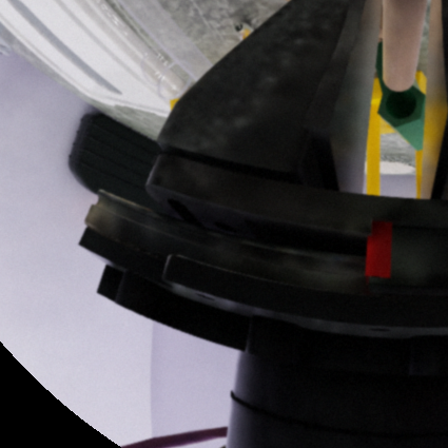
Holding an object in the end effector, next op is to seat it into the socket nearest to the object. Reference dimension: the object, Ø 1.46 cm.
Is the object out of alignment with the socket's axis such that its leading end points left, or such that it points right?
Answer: left
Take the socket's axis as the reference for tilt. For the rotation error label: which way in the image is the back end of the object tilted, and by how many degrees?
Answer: Right, 18.4°
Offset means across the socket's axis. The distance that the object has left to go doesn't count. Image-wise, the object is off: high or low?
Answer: High
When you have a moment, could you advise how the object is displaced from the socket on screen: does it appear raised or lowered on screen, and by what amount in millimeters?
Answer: Raised, 8 mm
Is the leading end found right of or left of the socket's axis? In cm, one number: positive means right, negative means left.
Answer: +0.3
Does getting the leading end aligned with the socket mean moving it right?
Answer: no
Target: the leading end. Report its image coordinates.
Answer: (398, 77)
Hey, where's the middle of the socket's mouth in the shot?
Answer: (401, 103)
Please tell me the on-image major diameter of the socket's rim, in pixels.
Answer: 32 px
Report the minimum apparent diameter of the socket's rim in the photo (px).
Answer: 28 px
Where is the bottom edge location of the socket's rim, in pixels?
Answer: (400, 118)
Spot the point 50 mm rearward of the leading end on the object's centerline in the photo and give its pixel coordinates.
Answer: (403, 17)
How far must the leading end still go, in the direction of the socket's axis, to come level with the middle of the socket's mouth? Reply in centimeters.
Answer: 1.4 cm
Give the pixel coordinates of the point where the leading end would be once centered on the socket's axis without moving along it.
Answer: (392, 92)
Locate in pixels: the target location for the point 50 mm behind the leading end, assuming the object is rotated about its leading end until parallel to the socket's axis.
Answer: (359, 16)
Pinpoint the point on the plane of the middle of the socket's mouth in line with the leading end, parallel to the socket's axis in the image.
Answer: (407, 89)
